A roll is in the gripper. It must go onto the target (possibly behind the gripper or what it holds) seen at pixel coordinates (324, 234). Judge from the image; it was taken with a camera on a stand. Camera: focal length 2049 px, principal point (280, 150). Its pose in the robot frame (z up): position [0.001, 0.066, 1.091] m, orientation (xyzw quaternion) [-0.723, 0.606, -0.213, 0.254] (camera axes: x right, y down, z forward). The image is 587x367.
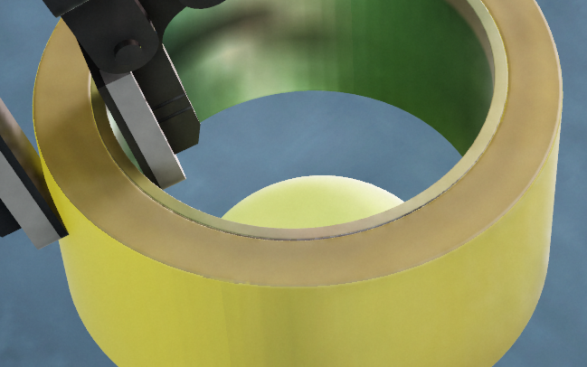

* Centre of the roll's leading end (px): (307, 224)
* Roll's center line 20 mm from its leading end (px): (304, 165)
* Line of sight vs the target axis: 36.4°
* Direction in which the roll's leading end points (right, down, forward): [0.05, 0.63, 0.77]
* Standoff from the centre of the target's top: 10 mm
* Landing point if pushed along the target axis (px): (307, 251)
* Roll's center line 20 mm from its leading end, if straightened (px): (308, 166)
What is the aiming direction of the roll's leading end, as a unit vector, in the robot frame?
[0.00, -0.05, -1.00]
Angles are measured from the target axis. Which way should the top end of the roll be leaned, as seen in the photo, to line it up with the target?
Right
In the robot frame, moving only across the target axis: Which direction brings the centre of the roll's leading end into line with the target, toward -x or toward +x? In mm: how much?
+x, 5 mm
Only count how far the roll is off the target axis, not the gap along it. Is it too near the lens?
Yes
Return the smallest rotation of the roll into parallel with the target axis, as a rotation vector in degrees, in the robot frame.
[3, 0, 0]
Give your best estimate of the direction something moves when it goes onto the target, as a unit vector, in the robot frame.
[0.00, 0.00, -1.00]
